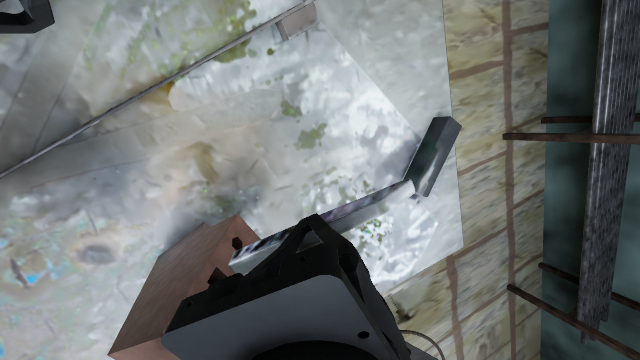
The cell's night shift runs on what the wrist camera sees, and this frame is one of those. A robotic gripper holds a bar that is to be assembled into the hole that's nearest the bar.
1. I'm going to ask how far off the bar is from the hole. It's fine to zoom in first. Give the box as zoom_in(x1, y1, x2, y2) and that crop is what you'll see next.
zoom_in(140, 170, 290, 320)
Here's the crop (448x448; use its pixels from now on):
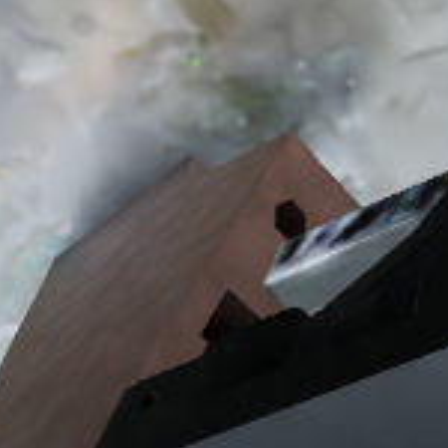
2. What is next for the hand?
Swing the bar's tail end 8° nearer to the camera, pivoting on its leading end. Shift the bar 0.0061 m toward the bottom of the picture and 0.0092 m further from the camera. Then guide it straight in.
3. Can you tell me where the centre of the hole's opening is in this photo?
(233, 328)
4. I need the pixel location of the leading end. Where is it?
(286, 281)
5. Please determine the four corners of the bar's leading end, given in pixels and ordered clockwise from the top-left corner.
(278, 242), (310, 278), (294, 322), (260, 284)
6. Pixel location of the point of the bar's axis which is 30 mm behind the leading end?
(382, 240)
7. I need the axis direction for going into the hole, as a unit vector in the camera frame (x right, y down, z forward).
[-0.85, 0.42, 0.32]
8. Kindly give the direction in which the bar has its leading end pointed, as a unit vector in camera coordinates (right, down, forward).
[-0.89, 0.42, 0.19]
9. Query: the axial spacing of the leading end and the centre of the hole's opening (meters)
0.0322 m
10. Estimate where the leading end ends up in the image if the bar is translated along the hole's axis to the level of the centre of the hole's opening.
(201, 317)
